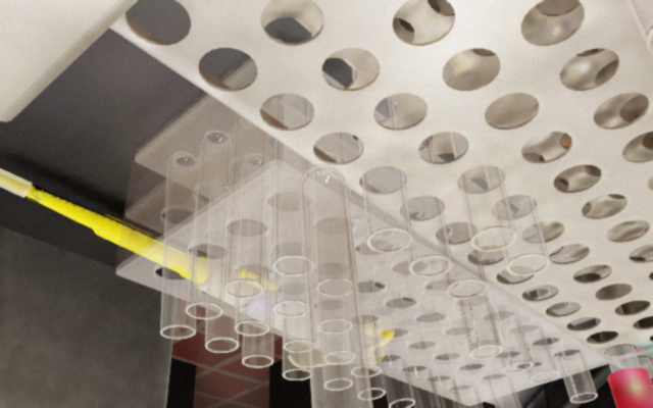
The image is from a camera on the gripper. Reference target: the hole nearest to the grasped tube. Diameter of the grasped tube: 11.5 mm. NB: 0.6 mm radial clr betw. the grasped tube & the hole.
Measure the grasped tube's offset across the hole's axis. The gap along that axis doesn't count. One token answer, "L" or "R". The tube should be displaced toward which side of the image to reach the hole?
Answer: R
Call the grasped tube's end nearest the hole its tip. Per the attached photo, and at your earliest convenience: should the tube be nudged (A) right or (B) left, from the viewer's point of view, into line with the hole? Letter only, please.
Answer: A
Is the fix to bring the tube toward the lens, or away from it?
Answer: Away from the lens, 3 mm.
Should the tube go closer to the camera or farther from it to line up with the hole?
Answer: Farther
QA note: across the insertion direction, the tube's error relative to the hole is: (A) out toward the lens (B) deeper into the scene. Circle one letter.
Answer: A
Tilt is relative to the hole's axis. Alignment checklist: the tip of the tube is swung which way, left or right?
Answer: left
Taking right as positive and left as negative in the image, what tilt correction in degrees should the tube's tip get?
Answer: 2°
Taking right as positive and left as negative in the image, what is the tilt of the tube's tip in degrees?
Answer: -2°
